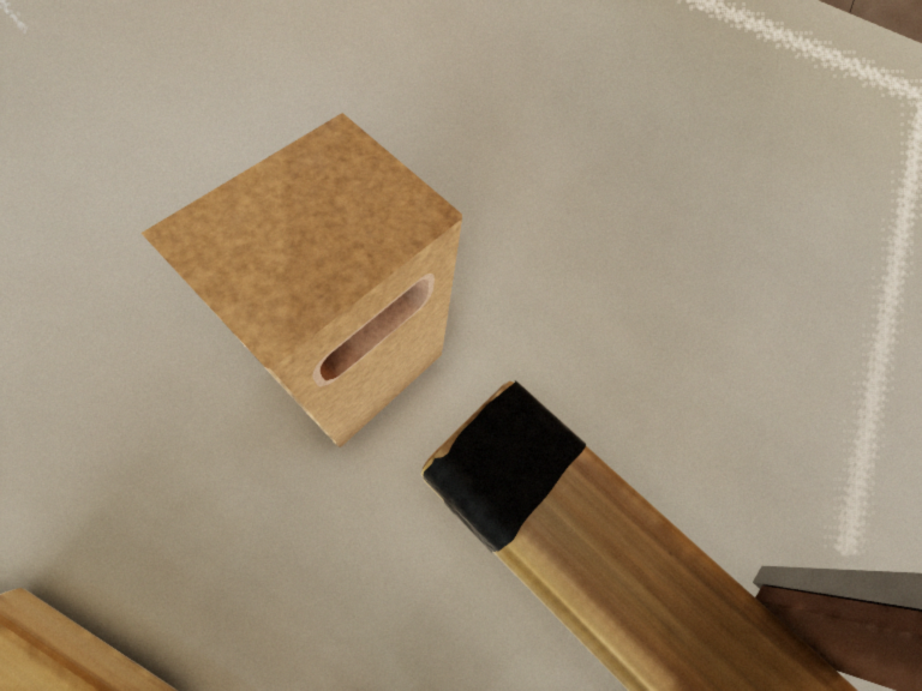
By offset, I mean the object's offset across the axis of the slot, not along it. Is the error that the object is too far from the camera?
Yes
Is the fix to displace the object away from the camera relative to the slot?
No
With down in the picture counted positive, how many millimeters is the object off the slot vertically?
1.1 mm
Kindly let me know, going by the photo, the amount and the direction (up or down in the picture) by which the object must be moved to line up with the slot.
Up, 1.1 mm
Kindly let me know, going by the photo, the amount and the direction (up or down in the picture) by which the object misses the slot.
Down, 1.1 mm
